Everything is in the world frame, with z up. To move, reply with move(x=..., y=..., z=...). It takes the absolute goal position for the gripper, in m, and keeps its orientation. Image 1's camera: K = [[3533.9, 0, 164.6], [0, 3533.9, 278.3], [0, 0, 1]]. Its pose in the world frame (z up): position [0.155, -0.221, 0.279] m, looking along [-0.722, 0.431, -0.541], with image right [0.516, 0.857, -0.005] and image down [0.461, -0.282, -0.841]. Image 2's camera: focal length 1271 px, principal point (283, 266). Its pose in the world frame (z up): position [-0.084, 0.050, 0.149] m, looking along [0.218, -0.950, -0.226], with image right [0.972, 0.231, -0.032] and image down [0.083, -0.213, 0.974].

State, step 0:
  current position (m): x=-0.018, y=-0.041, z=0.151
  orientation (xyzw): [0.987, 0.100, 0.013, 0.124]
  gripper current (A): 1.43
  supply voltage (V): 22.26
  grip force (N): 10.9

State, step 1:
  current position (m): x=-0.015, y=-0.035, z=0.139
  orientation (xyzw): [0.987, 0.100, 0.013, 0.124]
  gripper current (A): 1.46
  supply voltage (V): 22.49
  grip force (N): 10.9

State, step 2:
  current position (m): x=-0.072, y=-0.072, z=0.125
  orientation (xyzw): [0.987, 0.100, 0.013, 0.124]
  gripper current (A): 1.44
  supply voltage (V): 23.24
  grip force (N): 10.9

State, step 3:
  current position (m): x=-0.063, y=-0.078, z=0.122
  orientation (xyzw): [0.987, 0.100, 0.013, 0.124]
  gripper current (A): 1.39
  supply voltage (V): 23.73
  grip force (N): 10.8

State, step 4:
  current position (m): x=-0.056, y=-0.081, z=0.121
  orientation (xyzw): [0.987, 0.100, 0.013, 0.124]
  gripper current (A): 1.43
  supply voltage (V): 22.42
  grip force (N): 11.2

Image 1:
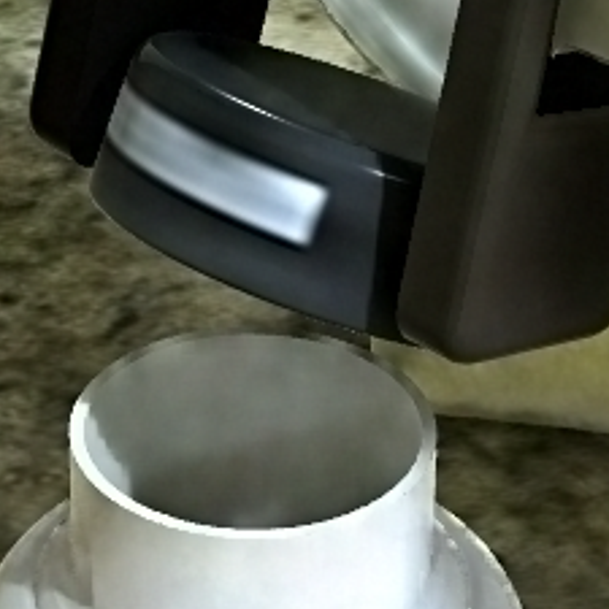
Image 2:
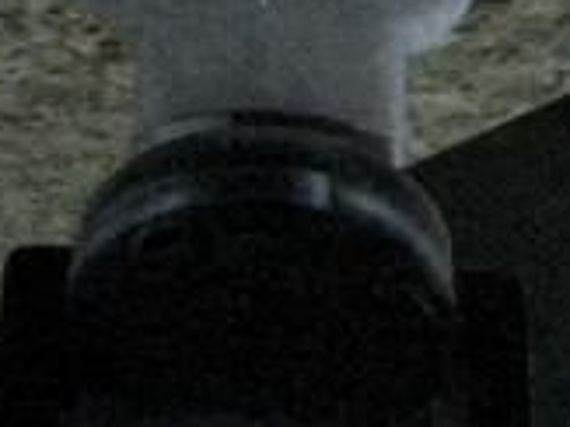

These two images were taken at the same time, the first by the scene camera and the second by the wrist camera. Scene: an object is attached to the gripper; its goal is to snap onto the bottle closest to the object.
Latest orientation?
[0.987, 0.100, 0.013, 0.124]

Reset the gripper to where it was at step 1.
move(x=-0.015, y=-0.035, z=0.139)

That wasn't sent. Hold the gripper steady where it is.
move(x=-0.056, y=-0.081, z=0.121)
